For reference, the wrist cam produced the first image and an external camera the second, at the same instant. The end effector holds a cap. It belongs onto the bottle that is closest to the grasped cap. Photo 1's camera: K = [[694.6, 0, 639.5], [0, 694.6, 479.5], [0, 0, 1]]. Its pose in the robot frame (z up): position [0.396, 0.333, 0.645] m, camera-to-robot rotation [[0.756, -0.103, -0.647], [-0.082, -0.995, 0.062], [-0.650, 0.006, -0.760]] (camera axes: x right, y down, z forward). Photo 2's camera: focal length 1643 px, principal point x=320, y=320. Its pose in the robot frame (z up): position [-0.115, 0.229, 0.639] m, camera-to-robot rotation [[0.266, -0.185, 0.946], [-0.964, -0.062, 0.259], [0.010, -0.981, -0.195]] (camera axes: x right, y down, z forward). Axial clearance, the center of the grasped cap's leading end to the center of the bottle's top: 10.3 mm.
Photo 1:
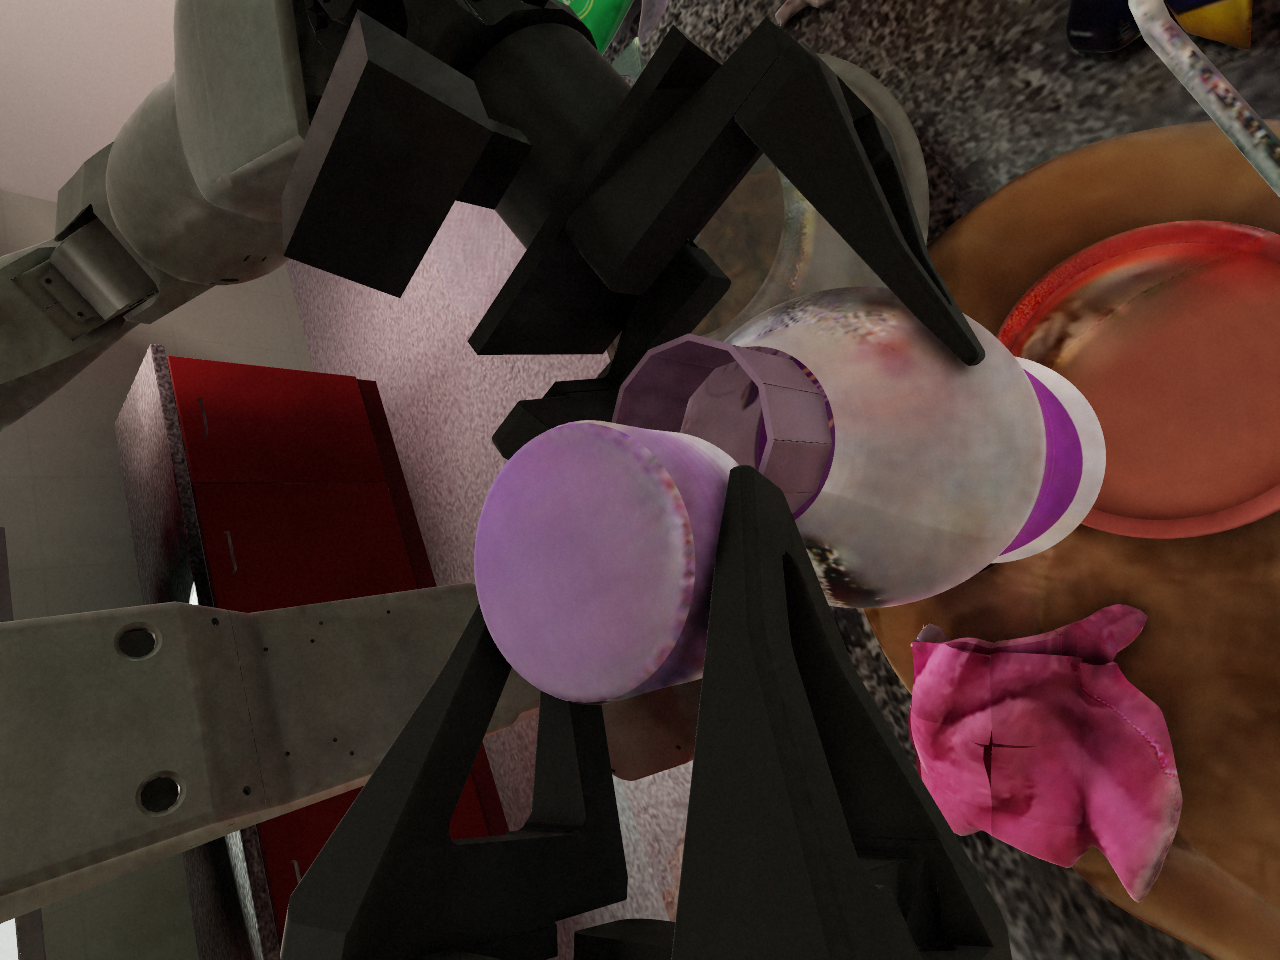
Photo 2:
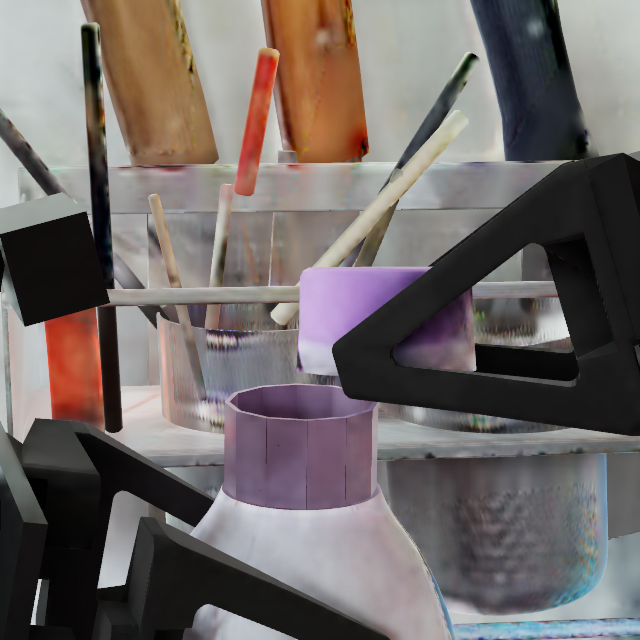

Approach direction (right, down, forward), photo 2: [-0.01, 0.98, 0.19]
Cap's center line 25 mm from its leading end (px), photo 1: x=581, y=560
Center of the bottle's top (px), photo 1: x=683, y=436
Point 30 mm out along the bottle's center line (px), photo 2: x=302, y=294
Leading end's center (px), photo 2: x=386, y=371
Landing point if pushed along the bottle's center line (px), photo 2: x=385, y=408

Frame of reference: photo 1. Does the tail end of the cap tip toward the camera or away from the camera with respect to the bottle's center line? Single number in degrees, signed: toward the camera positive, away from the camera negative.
8

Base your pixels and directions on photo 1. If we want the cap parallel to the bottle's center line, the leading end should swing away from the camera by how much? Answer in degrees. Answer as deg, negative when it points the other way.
-8

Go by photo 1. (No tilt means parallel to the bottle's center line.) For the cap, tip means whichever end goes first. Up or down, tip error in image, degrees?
Down 4°

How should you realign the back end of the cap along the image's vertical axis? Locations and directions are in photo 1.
Tilt it down
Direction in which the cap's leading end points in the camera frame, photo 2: [0.00, 1.00, 0.04]
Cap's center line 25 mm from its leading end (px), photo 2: x=385, y=279
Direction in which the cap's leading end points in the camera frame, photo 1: [0.54, 0.06, 0.84]
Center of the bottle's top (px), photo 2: x=302, y=400
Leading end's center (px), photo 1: x=658, y=555

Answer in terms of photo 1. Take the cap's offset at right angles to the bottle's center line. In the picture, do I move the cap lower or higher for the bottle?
Move it higher in the picture.

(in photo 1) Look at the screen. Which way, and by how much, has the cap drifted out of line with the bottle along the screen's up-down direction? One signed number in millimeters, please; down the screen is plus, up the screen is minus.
+24.0 mm
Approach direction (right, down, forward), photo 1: [0.65, -0.01, 0.76]
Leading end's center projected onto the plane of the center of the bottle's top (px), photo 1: x=690, y=551

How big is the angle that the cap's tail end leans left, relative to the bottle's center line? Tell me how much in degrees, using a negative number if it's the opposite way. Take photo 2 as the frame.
1
